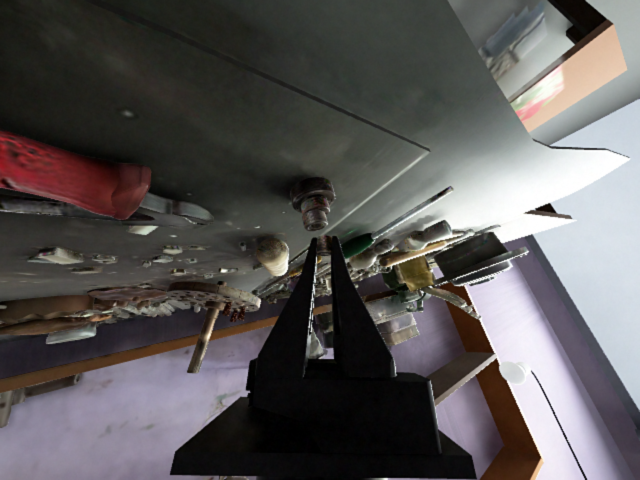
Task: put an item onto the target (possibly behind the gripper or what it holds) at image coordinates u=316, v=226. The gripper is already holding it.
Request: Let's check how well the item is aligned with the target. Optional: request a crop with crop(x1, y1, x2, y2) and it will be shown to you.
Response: crop(270, 190, 370, 290)
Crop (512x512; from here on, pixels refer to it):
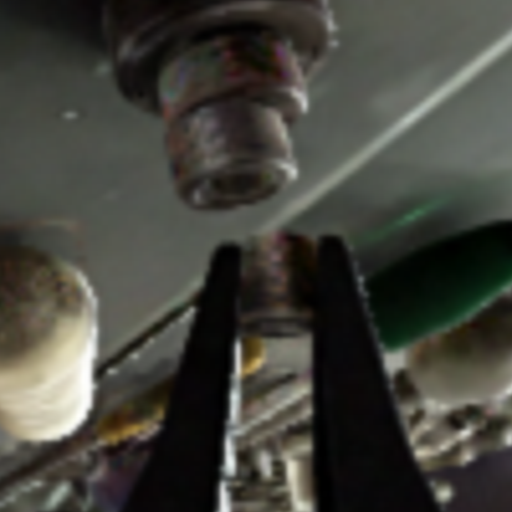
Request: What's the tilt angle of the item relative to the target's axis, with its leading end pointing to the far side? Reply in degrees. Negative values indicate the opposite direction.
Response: 0
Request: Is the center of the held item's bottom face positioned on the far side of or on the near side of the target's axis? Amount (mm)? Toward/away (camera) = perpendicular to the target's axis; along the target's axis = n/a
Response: 9.1 mm to the far side
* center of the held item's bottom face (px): (279, 243)
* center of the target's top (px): (236, 189)
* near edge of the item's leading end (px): (276, 229)
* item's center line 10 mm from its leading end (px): (278, 314)
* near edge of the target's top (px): (229, 165)
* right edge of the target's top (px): (296, 174)
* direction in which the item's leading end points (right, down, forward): [0.02, -0.95, 0.30]
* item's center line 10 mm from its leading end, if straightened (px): (296, 312)
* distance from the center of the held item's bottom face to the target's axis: 9.9 mm
